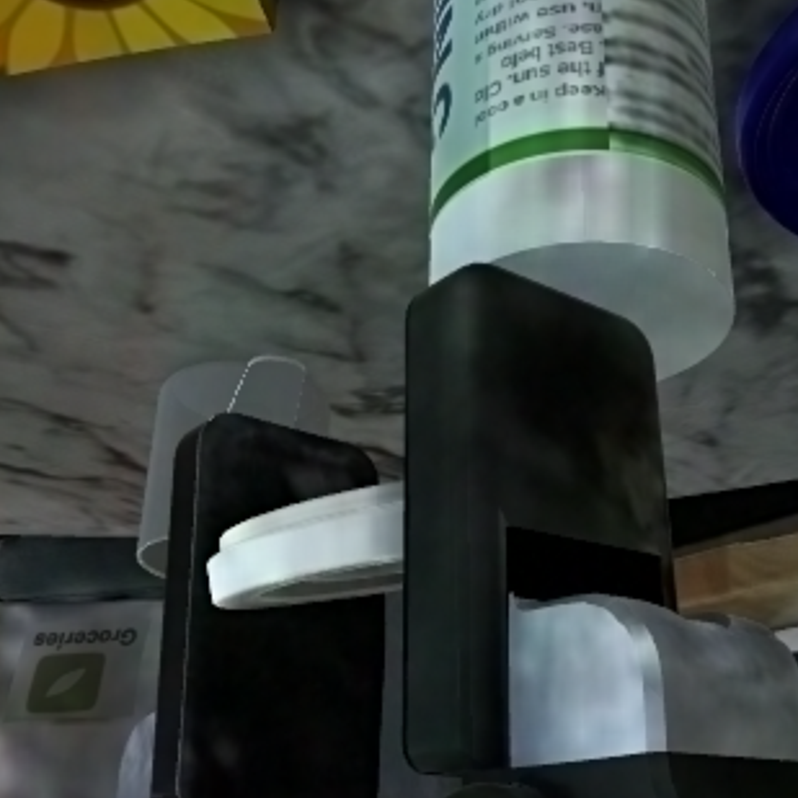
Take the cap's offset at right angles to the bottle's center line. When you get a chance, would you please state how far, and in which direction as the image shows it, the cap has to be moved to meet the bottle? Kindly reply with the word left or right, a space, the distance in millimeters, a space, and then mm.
right 17 mm

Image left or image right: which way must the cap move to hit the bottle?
Image right

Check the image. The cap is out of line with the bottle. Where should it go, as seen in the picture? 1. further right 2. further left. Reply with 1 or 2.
1

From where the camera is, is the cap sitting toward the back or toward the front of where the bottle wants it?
front

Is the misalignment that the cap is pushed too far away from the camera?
No

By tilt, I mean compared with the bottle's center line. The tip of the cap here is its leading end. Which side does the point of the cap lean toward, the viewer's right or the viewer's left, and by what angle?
The viewer's left, 11°

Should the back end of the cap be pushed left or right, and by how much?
Left, 11°

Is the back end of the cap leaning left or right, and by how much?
Right, 11°

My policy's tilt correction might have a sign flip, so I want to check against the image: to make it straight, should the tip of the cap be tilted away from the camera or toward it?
The tip should be tilted away from the camera.

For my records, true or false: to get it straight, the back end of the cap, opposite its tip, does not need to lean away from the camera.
True

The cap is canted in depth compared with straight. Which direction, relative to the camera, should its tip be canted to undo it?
Away from the camera
